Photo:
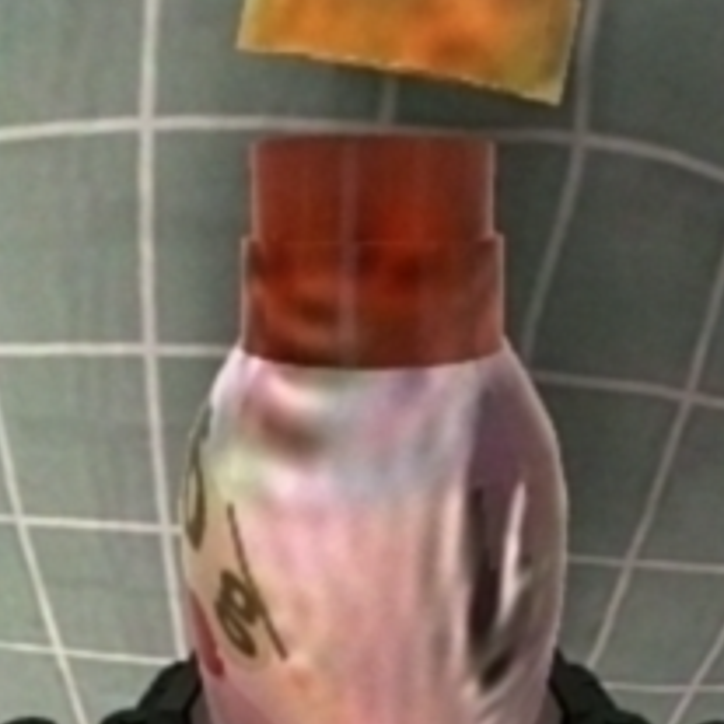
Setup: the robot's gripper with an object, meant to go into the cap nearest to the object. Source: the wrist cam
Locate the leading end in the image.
(372, 138)
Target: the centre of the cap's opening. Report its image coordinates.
(398, 68)
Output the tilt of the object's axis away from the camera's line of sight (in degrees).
86°
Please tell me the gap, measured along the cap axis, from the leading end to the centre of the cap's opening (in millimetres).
10.9 mm
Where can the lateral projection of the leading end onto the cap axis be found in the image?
(384, 143)
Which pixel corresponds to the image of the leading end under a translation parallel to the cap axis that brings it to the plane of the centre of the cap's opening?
(385, 67)
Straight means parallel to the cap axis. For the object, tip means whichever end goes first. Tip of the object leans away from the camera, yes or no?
Yes
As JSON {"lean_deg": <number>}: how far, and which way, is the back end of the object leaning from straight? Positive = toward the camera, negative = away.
{"lean_deg": 8}
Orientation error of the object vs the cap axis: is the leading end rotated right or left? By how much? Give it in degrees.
Left, 10°
